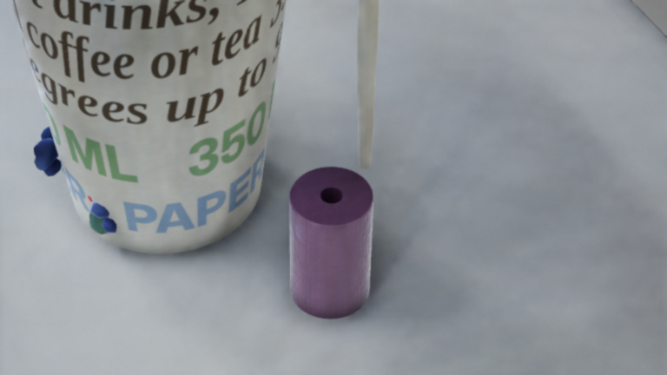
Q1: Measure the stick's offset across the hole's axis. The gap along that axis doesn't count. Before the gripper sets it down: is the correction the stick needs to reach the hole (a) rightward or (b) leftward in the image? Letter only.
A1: b
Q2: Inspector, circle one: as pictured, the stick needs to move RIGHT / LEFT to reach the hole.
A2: Left
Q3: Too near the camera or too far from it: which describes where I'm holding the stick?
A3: Too far from it.
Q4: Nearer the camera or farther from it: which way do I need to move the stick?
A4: Nearer the camera.
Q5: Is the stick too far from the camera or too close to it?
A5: Too far from the camera, by 5.2 mm.
